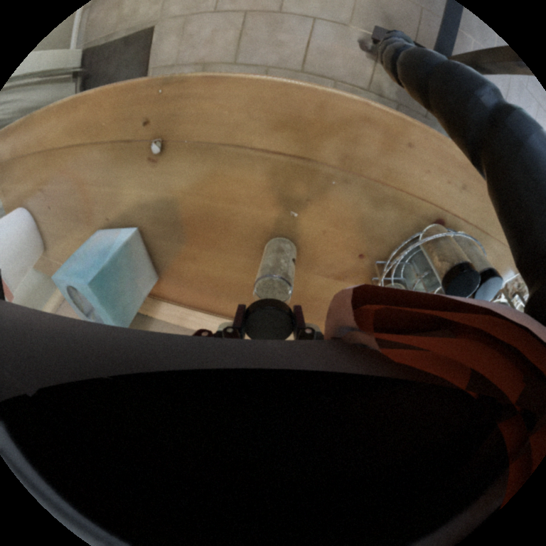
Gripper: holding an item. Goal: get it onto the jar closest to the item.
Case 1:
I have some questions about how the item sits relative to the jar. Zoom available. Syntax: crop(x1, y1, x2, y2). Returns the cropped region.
crop(220, 220, 340, 340)
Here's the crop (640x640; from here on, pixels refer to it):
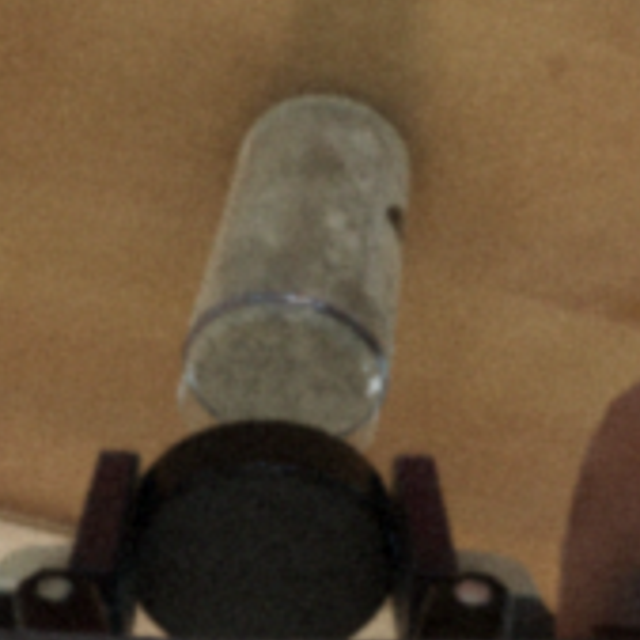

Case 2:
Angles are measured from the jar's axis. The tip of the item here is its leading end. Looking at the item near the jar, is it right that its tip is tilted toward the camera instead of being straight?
No

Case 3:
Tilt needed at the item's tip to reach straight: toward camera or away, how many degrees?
Toward, 13°

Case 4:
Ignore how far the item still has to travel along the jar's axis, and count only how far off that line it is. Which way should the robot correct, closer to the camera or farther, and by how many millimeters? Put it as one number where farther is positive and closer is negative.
+13.1 mm

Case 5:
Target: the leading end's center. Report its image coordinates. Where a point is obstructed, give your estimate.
(261, 523)

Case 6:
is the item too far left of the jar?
no

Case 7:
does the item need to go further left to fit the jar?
yes

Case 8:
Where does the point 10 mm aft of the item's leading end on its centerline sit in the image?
(262, 563)

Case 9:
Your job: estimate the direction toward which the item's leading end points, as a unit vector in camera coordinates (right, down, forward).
[-0.02, -0.49, 0.87]

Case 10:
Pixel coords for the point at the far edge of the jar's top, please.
(264, 477)

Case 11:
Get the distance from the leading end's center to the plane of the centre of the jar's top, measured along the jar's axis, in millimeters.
37.6 mm

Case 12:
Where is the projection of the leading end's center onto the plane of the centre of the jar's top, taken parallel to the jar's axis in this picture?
(291, 369)

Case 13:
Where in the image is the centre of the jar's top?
(276, 414)

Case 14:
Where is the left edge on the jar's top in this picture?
(177, 394)

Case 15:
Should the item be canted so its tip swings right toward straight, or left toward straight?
Right
